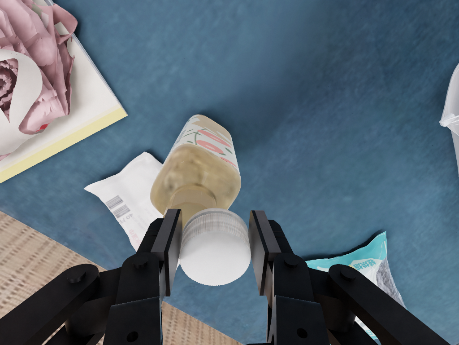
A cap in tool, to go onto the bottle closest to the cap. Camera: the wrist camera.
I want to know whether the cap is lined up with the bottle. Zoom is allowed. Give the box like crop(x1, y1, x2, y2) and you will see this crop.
crop(110, 110, 300, 300)
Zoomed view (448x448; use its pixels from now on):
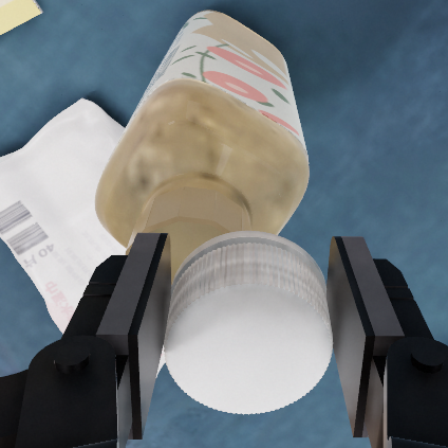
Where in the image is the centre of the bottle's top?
(188, 272)
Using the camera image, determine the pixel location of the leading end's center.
(248, 298)
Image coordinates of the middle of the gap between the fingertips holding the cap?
(249, 284)
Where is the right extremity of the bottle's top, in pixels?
(253, 276)
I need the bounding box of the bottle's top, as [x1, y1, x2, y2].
[123, 216, 253, 324]
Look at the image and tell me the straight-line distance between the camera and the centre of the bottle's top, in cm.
14.3 cm
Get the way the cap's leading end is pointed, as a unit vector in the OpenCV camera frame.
[-0.06, -0.37, 0.93]
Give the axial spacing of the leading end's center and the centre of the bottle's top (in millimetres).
5.4 mm
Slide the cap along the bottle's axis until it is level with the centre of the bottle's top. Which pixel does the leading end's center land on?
(248, 284)
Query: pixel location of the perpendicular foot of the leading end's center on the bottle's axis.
(186, 286)
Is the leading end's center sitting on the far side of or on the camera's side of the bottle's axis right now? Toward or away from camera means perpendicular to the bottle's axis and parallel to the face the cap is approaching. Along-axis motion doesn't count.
far side
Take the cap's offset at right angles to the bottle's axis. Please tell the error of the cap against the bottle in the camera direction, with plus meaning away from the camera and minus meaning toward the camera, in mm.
+2.4 mm
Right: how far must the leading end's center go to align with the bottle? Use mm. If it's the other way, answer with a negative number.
-15.2
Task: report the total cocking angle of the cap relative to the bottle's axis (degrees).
1 deg
